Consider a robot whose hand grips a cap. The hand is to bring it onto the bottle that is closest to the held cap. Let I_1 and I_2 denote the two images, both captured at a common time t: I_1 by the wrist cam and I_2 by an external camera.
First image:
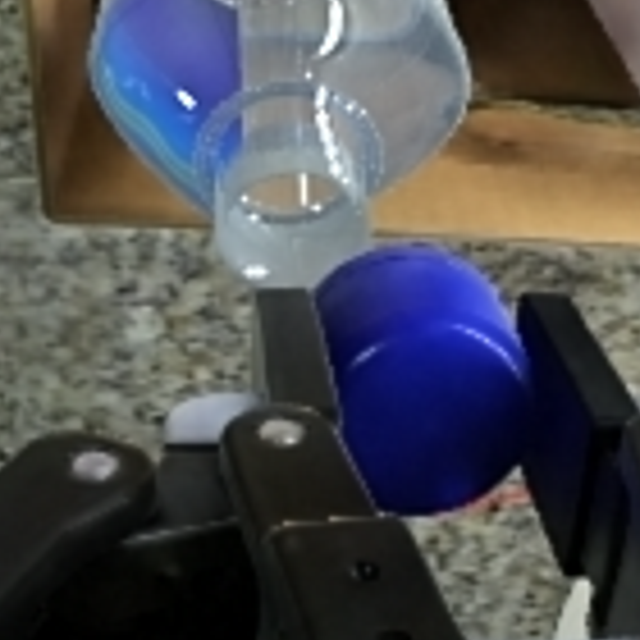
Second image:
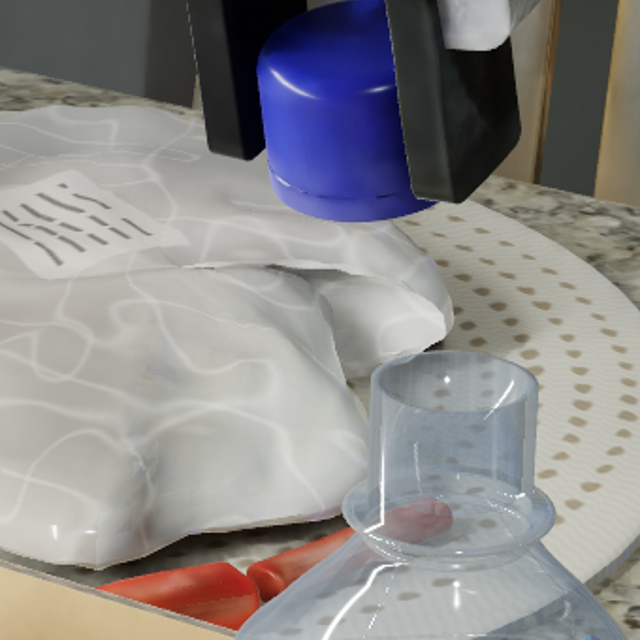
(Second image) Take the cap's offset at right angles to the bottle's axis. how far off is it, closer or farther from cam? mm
farther, 3 mm
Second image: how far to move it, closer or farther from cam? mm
closer, 3 mm
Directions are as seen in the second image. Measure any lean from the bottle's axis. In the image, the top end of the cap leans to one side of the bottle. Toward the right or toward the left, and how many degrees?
Toward the left, 8°
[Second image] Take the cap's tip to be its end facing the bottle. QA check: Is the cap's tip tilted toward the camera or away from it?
The tip is tilted 10° away from the camera.
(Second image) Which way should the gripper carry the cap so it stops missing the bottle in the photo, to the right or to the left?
It should carry it to the right.
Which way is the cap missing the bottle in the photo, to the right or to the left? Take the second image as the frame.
It's missing it to the left.
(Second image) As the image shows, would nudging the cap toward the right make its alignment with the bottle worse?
No
